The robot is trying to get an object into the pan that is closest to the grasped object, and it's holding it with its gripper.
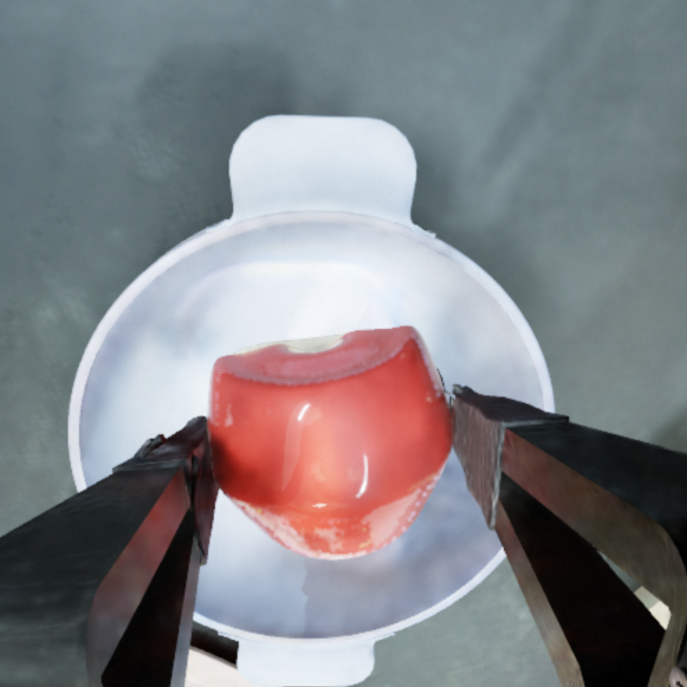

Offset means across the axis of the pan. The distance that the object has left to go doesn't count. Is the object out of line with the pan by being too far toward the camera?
Yes
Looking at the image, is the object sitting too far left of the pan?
No
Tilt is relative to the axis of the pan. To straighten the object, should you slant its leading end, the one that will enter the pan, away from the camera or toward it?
away
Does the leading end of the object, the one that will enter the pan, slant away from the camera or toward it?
toward
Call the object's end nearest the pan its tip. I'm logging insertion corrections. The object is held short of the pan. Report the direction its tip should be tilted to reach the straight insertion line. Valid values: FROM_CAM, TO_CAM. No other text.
FROM_CAM
